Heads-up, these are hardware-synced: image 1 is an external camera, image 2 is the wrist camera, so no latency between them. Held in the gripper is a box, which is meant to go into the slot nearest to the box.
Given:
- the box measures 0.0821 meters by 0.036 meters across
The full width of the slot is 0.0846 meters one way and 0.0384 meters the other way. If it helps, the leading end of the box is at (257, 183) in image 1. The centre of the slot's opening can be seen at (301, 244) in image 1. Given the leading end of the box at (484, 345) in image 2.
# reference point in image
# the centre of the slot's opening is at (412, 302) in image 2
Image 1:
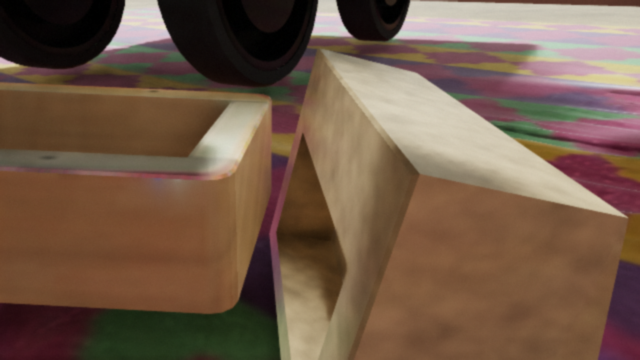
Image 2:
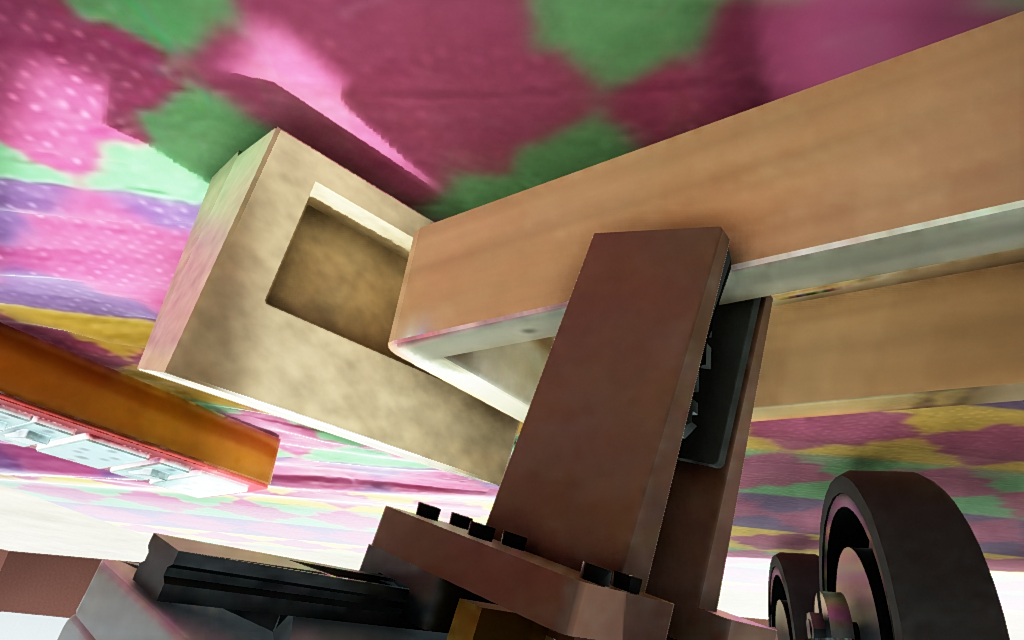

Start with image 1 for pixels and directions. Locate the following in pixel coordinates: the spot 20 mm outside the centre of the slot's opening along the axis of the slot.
(228, 231)
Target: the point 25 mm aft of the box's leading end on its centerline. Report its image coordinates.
(175, 179)
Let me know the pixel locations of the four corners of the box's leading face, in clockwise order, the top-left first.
(272, 95), (272, 188), (235, 309), (231, 174)
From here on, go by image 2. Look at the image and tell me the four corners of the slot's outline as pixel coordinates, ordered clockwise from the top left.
(315, 181), (523, 301), (492, 402), (263, 302)
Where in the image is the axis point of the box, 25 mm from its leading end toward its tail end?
(549, 333)
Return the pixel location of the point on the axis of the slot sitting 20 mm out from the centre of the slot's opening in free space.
(447, 298)
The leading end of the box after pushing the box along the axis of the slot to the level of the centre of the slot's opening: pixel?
(461, 345)
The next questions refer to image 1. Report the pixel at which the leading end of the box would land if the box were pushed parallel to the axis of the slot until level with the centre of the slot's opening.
(298, 191)
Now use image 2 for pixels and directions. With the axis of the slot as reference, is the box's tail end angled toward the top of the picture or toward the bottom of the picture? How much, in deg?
7 degrees up
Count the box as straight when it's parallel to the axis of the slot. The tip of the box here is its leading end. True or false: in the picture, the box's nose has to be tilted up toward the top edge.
True
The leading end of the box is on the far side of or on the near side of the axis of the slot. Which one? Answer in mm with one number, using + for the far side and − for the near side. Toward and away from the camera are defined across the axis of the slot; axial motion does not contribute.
18.2
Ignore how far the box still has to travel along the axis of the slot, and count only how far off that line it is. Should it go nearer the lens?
Yes
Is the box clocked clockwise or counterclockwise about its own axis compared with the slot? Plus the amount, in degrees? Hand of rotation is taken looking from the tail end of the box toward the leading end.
1 degree clockwise
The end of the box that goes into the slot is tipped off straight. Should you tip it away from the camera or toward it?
away
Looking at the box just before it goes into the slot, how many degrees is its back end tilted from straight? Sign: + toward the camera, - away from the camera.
-14°
